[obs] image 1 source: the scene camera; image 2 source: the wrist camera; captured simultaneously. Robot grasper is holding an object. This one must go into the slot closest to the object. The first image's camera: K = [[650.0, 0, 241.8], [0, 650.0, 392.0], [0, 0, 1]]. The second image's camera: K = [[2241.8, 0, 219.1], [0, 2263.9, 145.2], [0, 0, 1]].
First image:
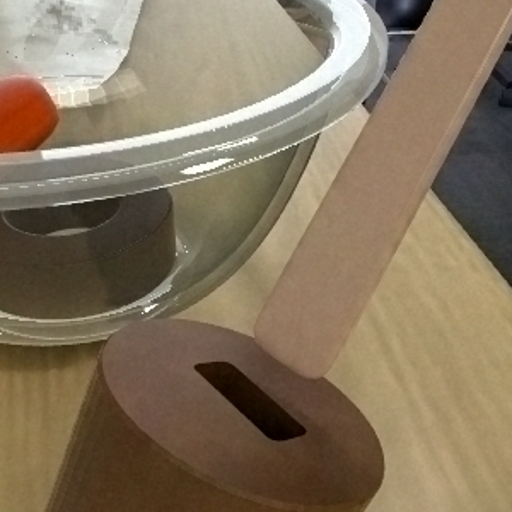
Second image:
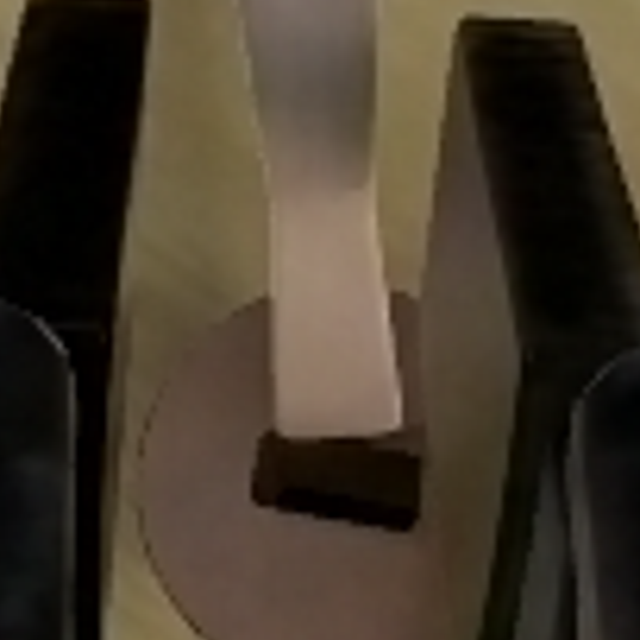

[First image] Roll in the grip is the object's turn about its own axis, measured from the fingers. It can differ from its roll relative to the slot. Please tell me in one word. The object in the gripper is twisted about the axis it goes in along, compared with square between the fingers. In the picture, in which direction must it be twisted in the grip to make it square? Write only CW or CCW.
CW

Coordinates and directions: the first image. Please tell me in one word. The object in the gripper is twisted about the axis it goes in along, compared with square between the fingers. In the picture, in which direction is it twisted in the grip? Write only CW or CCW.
CCW

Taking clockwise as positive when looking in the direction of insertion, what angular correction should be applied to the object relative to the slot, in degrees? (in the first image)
14°

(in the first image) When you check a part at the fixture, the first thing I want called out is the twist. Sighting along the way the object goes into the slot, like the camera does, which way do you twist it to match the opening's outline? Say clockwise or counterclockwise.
clockwise

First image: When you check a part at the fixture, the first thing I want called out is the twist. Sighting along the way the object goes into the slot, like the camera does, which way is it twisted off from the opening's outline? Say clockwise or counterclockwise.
counterclockwise

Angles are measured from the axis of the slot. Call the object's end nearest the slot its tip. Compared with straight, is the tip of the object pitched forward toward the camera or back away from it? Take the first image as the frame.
The tip is pitched forward toward the camera.

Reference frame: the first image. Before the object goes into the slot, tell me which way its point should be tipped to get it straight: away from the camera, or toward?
Away

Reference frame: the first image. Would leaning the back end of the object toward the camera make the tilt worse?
No

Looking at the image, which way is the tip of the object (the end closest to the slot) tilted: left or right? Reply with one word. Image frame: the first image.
left

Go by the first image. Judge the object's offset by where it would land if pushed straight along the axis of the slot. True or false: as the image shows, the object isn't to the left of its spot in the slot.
True

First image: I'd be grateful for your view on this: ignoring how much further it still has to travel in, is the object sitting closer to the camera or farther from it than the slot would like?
farther

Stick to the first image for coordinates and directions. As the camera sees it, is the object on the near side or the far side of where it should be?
the far side

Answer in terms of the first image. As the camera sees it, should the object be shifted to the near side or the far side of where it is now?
the near side
